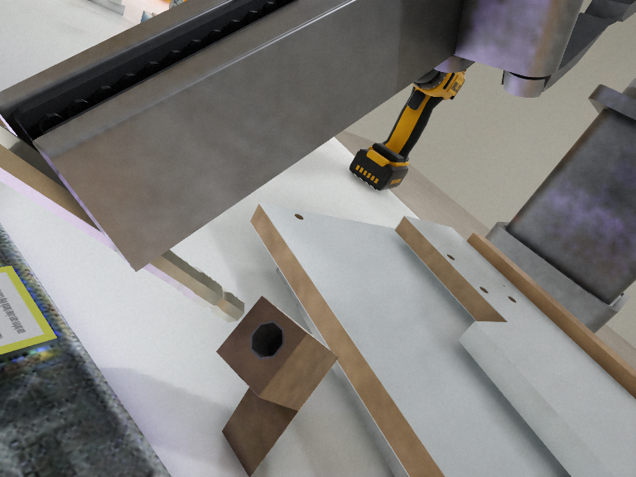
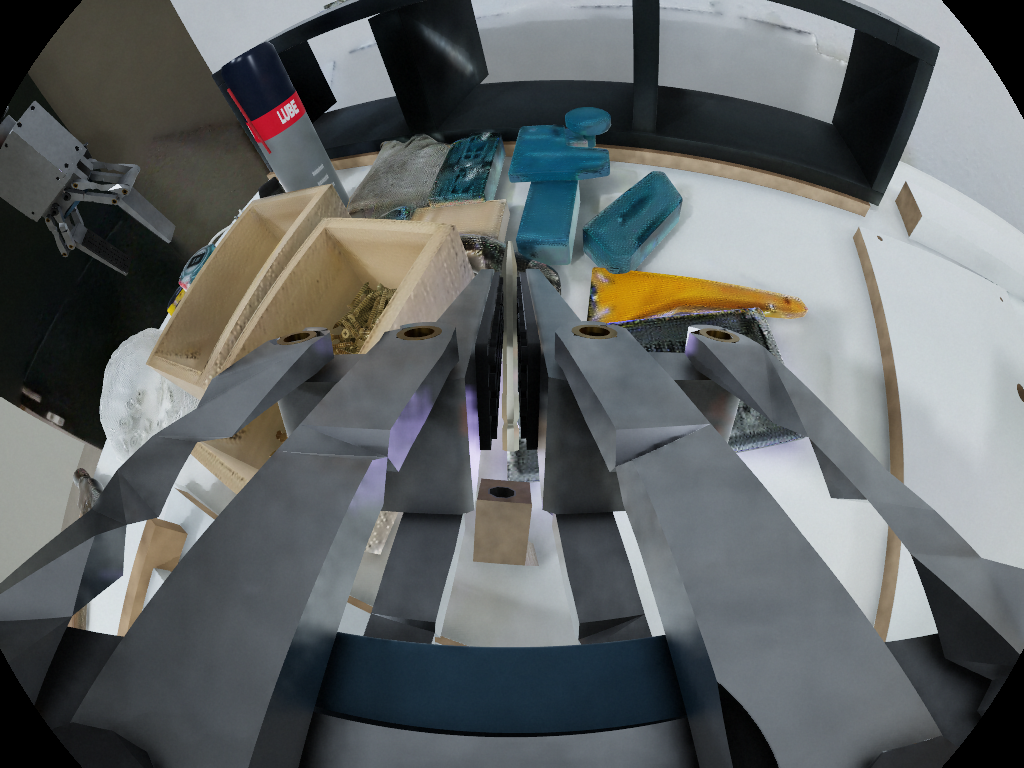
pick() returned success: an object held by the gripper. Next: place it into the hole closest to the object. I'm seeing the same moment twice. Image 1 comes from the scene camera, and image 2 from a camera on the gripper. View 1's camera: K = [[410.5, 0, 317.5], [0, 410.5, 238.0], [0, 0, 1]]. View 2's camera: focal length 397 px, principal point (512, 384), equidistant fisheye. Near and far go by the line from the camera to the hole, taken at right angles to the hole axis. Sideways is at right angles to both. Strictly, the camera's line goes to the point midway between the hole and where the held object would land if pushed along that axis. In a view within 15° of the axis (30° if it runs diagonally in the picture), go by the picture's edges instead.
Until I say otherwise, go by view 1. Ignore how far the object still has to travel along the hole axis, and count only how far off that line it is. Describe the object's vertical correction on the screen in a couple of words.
Move it down
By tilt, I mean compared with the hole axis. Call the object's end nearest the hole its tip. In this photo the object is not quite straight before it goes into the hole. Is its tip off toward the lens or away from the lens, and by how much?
Away from the lens, 5°
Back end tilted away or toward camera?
toward
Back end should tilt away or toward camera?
away
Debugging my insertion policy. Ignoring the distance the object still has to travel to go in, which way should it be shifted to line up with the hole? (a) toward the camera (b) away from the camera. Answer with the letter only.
a
